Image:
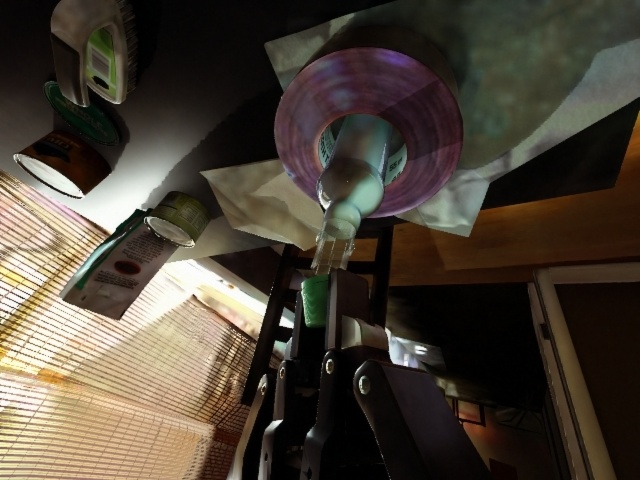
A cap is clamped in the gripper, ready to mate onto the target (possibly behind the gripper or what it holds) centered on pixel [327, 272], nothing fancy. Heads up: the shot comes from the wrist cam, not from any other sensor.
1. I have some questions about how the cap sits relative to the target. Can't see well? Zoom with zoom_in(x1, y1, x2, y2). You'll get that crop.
zoom_in(280, 220, 380, 320)
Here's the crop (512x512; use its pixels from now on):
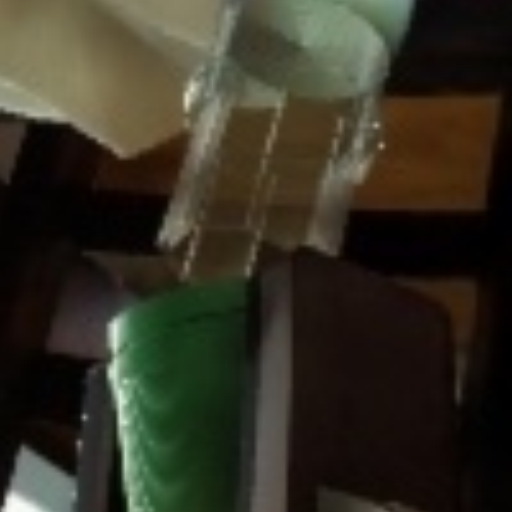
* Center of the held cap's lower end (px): [223, 314]
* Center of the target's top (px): [243, 268]
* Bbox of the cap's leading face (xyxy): [109, 274, 335, 349]
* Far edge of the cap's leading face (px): [210, 347]
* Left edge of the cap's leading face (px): [109, 328]
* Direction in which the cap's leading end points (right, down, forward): [-0.14, -0.88, 0.45]
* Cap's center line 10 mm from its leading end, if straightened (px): [199, 400]
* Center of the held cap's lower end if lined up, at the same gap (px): [225, 330]
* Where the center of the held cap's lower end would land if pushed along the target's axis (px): [240, 252]
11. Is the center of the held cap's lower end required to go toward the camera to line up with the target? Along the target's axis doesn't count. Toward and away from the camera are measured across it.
No
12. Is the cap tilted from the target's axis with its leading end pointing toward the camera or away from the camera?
Toward
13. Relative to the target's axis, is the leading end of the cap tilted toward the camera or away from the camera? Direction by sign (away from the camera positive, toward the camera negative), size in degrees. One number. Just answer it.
-6
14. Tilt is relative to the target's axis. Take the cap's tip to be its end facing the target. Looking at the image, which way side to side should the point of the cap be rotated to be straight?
Right
